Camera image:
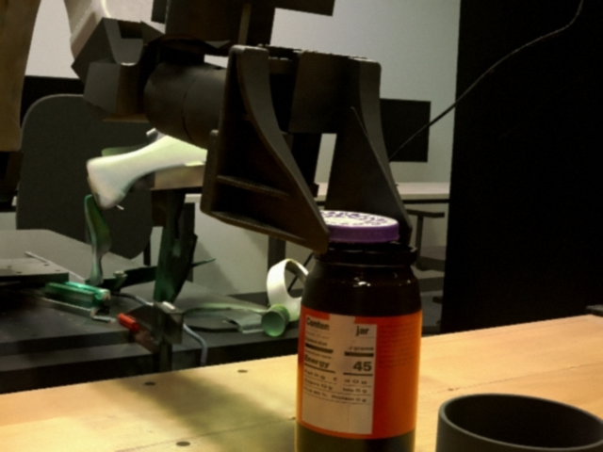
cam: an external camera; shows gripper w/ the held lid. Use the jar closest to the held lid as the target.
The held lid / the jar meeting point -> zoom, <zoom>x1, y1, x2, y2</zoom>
<zoom>180, 120, 430, 370</zoom>
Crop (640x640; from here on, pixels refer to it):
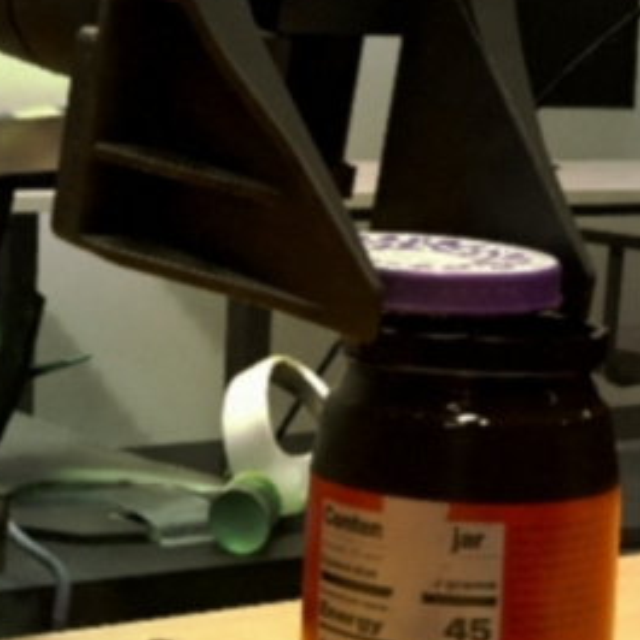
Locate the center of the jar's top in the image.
(474, 322)
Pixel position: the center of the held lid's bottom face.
(414, 292)
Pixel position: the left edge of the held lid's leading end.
(268, 281)
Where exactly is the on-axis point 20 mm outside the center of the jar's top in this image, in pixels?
(479, 235)
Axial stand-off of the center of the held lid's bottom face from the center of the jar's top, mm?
6.0 mm
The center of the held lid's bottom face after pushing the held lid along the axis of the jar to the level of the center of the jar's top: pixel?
(413, 318)
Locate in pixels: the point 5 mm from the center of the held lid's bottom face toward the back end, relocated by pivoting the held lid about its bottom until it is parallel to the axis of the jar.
(415, 270)
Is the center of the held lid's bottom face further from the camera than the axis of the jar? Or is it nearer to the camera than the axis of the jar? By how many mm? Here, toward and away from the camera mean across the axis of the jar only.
Unclear from this view: probably between 7.0 mm nearer and 11.0 mm further. A closer look or another angle would help.
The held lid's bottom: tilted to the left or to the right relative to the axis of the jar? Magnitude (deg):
Left, 1°
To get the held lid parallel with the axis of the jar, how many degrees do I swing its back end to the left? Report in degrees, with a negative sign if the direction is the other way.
1
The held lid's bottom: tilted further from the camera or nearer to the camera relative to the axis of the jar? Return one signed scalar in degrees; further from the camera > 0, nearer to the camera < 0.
2
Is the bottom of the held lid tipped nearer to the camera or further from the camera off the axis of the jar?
Further
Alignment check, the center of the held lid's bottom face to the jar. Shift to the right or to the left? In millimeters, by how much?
Right, 13.9 mm
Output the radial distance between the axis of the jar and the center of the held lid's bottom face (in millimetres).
14.0 mm
